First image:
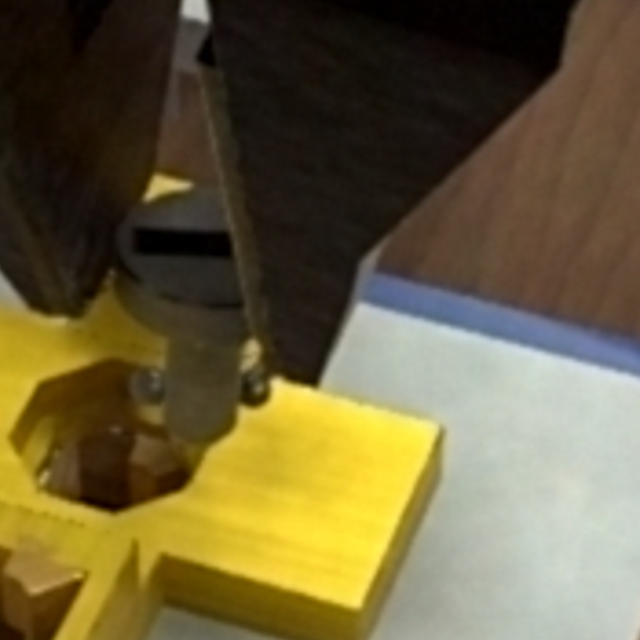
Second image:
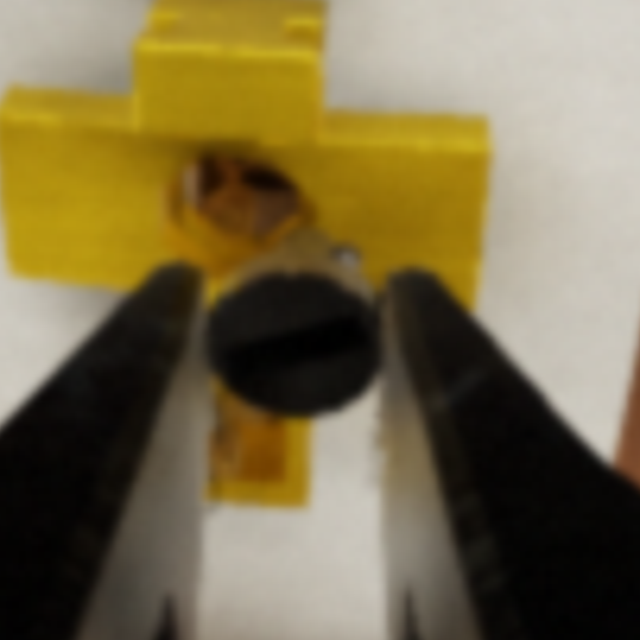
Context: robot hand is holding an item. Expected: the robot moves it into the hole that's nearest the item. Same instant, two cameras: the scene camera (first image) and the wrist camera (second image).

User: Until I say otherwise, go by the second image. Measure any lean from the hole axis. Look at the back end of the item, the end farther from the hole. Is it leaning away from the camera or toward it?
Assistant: Toward it
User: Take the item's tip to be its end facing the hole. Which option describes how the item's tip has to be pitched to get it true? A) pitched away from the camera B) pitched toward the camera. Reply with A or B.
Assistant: B
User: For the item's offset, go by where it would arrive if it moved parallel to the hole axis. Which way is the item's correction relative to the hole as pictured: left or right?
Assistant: Left
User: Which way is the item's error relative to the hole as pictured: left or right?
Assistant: Right
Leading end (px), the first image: (198, 431)
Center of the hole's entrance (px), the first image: (112, 434)
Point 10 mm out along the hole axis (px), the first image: (108, 347)
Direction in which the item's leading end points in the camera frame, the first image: [-0.06, 0.76, 0.65]
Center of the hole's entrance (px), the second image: (235, 222)
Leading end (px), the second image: (308, 249)
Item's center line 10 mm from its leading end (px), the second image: (301, 299)
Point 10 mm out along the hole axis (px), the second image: (220, 282)
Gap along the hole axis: 3.5 mm
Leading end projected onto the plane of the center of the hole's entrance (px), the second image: (310, 229)
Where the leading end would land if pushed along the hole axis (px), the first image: (199, 461)
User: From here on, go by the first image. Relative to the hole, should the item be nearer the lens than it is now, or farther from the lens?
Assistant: Farther
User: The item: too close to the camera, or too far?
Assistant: Too close
